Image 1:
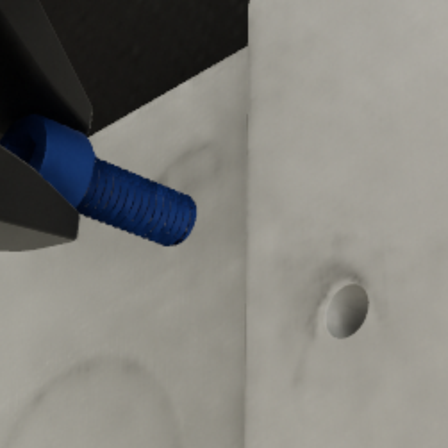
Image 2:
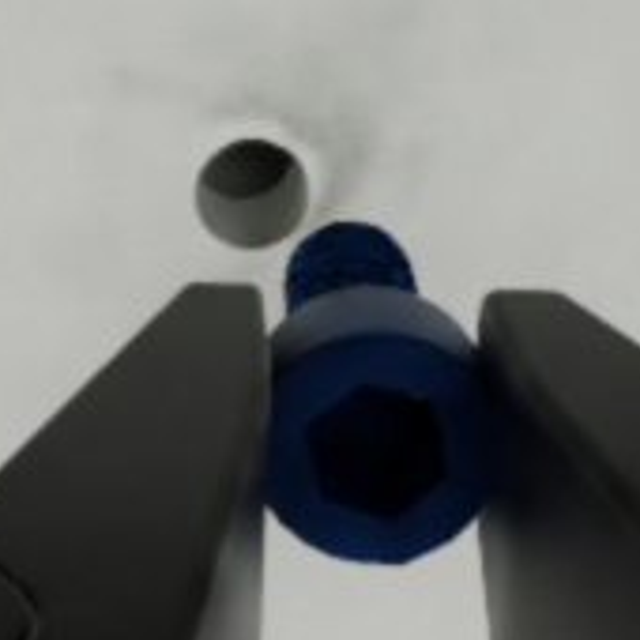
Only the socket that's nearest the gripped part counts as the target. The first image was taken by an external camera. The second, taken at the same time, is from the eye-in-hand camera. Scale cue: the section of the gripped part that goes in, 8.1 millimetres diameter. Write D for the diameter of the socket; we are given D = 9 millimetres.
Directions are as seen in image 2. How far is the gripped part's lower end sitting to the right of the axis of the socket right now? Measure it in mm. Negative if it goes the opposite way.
4.7
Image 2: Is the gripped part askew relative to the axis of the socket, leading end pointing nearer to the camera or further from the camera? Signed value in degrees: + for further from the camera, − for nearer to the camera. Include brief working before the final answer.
Leading end at (347, 280)
20 mm back along its center line: (367, 394)
If it were straight, that would be at (390, 400)
The difference has a component of 12.2 px nearer to the camera
At about 17.19 px/mm, that's 12.2 / 17.19 = 0.7 mm
Its tail end leans asin(0.7 / 20) = 2° that way, so its leading end points further from the camera
So: 2
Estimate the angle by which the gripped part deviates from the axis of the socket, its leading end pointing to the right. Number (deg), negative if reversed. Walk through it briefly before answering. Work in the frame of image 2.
Leading end at (347, 280)
20 mm back along its center line: (367, 394)
If it were straight, that would be at (390, 400)
The difference has a component of 20.4 px to the left
At about 18.52 px/mm, that's 20.4 / 18.52 = 1.1 mm
Its tail end leans asin(1.1 / 20) = 3° that way, so its leading end points to the right
So: 3
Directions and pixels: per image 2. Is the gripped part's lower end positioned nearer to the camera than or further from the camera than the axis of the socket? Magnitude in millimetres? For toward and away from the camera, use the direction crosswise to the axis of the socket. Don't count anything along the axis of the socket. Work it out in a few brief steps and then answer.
Image 2: leading end at (347, 280), socket at (252, 194)
Image 1: leading end at (177, 221), socket at (346, 311)
Let g be the gap along the axis, d the offset away from image 2's camera, and s the offset to the right in image 2
s ≈ 4.7 mm
In image 2 it looks 6.7 mm out along the axis: 0.29 g + 0.95 d - 0.05 s = 6.7
In image 1 it looks 27.8 mm out along the axis: 0.73 g - 0.48 d + 0.5 s = 27.8
Solving: g = 33.0 mm, d = -2.8 mm
So: Nearer, 2.8 mm
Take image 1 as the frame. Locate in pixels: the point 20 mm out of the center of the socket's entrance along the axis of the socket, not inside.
(258, 269)
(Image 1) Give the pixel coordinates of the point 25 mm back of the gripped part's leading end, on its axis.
(36, 165)
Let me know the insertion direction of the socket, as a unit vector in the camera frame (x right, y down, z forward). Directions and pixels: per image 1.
[0.65, 0.32, 0.69]
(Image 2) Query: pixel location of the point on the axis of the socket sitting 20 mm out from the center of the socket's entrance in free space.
(272, 275)
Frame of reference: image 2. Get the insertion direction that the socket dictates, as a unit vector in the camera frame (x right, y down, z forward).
[-0.01, -0.25, 0.97]
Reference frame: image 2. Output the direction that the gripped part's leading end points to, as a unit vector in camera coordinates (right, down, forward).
[0.05, -0.23, 0.97]
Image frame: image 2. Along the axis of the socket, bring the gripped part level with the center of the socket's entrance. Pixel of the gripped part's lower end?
(299, 143)
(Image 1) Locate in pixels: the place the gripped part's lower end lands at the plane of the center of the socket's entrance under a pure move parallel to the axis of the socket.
(328, 294)
